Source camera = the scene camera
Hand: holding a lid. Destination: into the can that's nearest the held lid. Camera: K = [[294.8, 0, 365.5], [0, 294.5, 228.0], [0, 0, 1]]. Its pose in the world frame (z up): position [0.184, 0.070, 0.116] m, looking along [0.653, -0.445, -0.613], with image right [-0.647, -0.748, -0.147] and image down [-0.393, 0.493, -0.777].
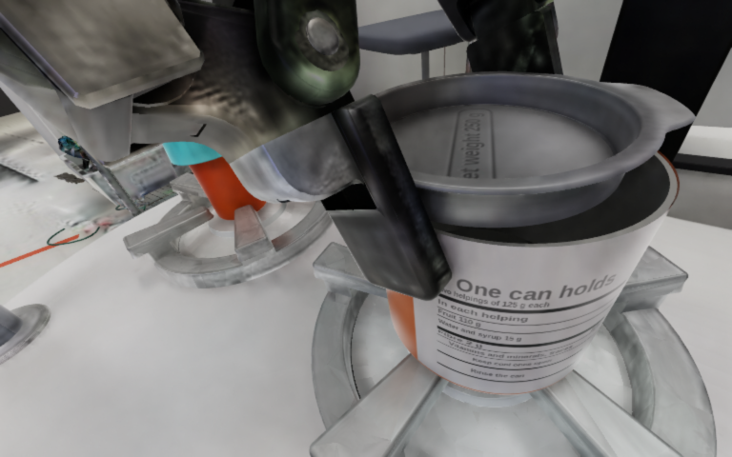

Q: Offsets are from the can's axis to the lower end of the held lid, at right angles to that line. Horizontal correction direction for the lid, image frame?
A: right

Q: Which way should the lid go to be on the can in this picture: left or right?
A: right

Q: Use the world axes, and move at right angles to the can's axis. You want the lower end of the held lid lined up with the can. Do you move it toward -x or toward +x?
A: -x

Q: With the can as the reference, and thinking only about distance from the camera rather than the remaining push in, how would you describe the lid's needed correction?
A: Closer to the camera

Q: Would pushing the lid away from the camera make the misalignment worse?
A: Yes

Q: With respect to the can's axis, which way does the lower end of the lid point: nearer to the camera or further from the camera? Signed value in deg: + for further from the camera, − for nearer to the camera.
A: 1.5

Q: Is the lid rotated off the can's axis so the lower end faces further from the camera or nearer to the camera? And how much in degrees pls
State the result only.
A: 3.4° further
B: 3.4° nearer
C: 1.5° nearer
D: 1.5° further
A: D

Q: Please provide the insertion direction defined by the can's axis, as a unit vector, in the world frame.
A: [0.00, 0.00, -1.00]

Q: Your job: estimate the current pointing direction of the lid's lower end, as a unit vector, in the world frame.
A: [0.04, -0.01, -1.00]

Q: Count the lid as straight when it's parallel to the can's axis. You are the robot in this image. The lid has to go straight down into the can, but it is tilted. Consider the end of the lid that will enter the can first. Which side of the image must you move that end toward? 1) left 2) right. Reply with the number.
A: 2

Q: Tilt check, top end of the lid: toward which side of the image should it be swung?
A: Left

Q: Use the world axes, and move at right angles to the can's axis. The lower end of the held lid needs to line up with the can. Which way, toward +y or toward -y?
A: -y

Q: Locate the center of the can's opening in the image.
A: (498, 159)

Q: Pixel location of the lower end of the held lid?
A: (472, 149)

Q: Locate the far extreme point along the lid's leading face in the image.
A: (480, 106)

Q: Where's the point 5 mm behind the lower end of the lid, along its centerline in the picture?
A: (475, 130)

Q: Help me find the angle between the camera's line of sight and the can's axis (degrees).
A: 63.7°

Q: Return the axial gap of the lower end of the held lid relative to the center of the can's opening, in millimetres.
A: 2 mm

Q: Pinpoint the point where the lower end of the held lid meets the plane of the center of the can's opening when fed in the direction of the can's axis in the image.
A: (472, 156)

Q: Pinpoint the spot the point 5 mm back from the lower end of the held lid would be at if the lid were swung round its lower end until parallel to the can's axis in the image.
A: (474, 129)
